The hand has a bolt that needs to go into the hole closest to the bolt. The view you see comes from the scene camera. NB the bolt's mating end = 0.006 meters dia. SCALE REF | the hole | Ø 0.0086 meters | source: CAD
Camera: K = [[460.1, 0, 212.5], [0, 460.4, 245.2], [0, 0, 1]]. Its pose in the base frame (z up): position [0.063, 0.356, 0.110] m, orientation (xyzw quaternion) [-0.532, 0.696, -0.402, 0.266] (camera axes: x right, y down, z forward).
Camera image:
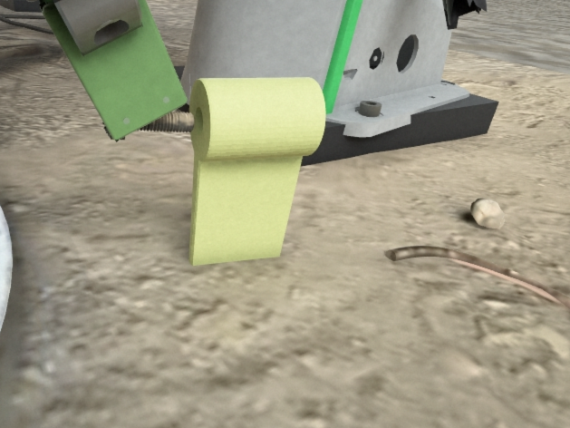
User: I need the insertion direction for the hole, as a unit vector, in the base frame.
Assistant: [0.00, -1.00, 0.00]

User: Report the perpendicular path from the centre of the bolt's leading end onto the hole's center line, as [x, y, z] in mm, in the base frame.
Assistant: [-0.1, 0.0, 0.4]

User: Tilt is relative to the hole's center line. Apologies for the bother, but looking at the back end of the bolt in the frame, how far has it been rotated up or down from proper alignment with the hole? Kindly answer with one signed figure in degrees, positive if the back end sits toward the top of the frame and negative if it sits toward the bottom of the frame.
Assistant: +4°

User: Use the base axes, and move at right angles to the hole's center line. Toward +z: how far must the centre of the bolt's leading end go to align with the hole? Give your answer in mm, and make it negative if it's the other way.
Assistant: 0.4

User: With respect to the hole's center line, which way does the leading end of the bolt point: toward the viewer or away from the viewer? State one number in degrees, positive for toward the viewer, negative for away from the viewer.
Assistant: -2

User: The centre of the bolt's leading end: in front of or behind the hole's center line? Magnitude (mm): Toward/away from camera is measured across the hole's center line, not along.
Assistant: behind, 0.2 mm
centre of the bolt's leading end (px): (191,122)
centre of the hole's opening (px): (199,121)
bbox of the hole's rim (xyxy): [195, 106, 202, 135]
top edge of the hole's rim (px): (198,106)
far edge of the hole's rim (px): (195,121)
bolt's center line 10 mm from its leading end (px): (159,121)
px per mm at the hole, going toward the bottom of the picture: 3.4
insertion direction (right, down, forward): [0.95, -0.11, 0.28]
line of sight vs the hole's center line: 74°
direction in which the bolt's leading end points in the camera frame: [0.94, -0.05, 0.33]
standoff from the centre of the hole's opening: 2.2 mm
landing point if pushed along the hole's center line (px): (198,122)
